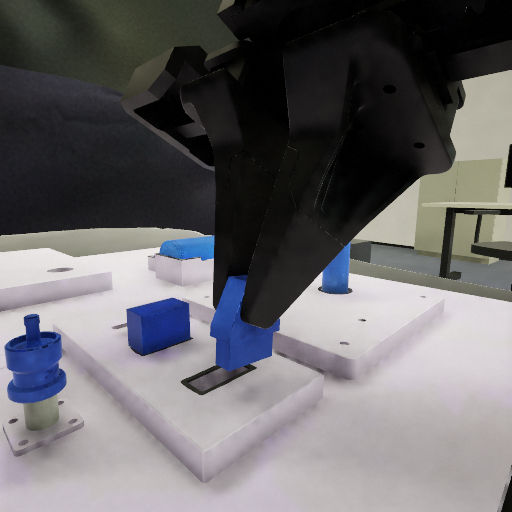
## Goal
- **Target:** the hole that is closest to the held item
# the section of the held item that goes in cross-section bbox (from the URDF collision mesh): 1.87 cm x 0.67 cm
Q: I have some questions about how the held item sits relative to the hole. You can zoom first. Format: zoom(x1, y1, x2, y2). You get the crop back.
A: zoom(130, 280, 340, 490)
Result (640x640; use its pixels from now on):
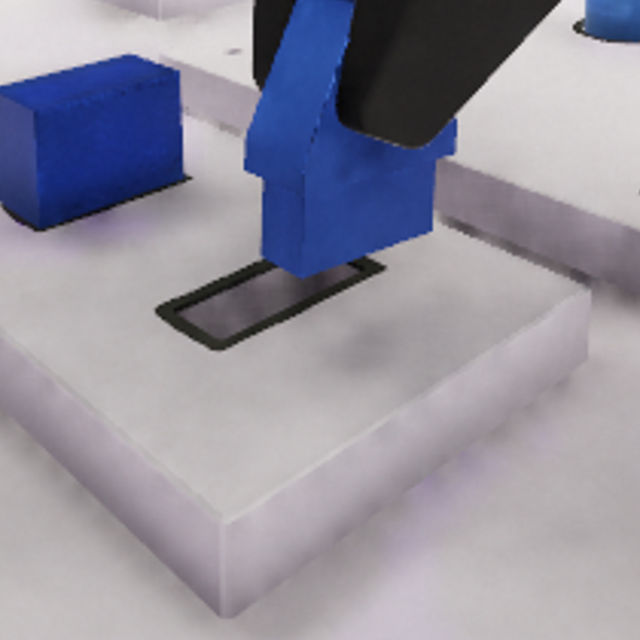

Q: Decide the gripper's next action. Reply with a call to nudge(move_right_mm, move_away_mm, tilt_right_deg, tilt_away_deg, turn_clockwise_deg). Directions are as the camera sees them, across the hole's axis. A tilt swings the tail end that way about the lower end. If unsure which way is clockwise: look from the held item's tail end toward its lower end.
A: nudge(-8.1, 5.2, -3, -4, -1)

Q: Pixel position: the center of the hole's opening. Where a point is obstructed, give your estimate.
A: [273, 288]

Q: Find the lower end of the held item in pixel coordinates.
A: [349, 243]

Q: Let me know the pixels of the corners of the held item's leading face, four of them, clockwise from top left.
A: [258, 256], [389, 212], [433, 231], [301, 279]

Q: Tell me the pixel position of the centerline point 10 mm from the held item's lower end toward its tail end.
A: [354, 149]

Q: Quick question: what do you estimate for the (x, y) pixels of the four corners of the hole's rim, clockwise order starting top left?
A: [169, 309], [317, 243], [368, 268], [219, 342]

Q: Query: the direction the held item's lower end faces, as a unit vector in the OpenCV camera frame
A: [-0.05, 0.99, 0.11]

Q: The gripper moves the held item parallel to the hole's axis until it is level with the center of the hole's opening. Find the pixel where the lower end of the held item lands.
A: [349, 311]

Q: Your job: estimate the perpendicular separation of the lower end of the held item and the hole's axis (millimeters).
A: 10

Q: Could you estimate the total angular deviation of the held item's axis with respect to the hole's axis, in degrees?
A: 5
